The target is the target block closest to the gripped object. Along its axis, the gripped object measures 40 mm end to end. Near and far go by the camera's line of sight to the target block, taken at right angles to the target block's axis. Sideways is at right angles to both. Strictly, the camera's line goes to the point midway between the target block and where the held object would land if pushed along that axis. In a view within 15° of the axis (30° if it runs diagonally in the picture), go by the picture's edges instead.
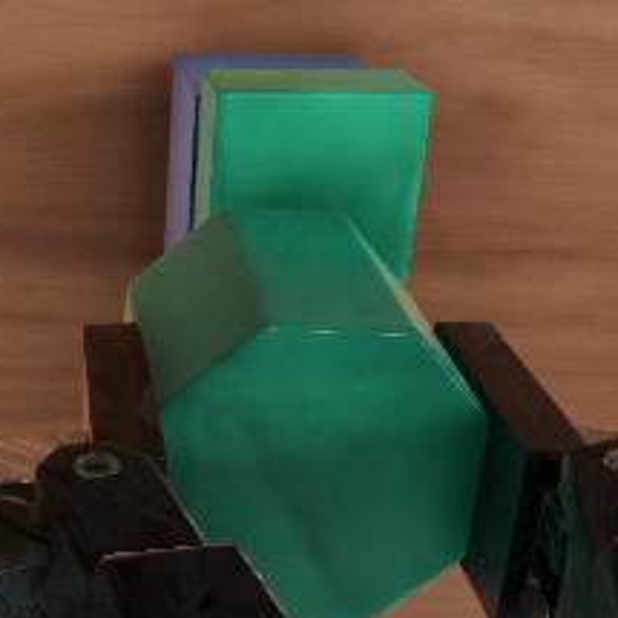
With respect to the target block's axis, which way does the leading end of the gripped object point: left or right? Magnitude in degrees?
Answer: 1° right
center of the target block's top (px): [302, 312]
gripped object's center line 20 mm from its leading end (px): [285, 408]
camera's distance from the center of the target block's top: 19.2 cm
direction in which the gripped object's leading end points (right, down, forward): [-0.02, -0.50, 0.87]
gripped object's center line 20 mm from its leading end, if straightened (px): [287, 408]
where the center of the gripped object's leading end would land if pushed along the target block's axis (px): [255, 329]
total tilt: 1°
